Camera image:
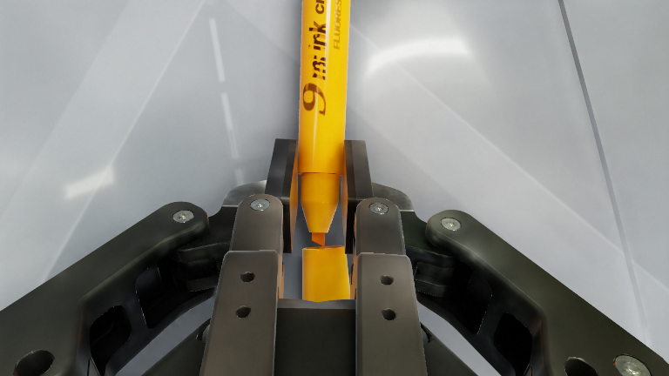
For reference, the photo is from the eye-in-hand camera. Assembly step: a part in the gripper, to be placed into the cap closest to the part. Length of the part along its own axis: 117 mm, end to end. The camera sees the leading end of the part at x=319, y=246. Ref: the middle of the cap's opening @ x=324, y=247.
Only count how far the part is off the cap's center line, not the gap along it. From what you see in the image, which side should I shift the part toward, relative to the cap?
The right

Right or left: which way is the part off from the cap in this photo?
It's off to the left.

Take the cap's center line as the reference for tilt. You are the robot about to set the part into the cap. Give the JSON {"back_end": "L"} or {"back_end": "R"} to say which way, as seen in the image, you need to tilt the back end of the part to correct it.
{"back_end": "L"}

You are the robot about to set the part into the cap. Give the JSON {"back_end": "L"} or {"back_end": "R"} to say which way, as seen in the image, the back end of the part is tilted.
{"back_end": "R"}

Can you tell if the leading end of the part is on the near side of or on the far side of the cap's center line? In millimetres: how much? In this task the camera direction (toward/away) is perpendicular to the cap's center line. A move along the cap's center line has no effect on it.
Hard to tell from this view: probably between 25.0 mm to the near side and 0.0 mm. I'd look again from closer, or from another side.
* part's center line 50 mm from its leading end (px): x=324, y=110
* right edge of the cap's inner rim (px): x=342, y=246

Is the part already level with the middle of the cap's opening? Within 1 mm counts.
yes
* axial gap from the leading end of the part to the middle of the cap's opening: 0.7 mm
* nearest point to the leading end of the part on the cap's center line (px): x=323, y=245
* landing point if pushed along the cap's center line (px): x=319, y=248
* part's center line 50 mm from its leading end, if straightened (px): x=312, y=111
